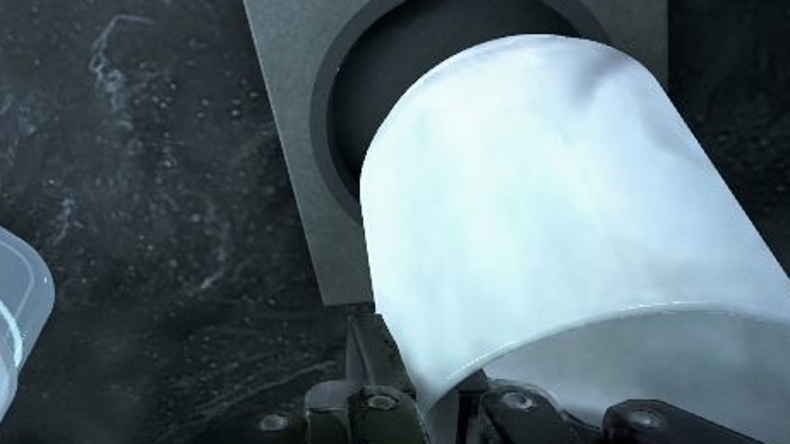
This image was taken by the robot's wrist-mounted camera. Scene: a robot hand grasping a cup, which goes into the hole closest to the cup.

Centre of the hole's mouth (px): (458, 127)
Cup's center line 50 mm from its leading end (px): (550, 286)
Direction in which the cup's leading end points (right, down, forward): [-0.01, -0.76, 0.66]
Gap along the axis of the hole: 16 mm
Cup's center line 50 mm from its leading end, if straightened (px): (504, 237)
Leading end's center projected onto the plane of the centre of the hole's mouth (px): (499, 125)

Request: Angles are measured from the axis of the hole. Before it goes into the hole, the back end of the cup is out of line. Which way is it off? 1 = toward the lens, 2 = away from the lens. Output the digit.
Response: 2

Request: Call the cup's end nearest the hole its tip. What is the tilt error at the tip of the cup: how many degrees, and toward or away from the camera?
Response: 17° toward the camera

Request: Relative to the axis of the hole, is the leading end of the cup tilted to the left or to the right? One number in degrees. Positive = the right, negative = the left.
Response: -12

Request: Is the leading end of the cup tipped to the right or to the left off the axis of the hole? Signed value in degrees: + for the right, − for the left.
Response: -12
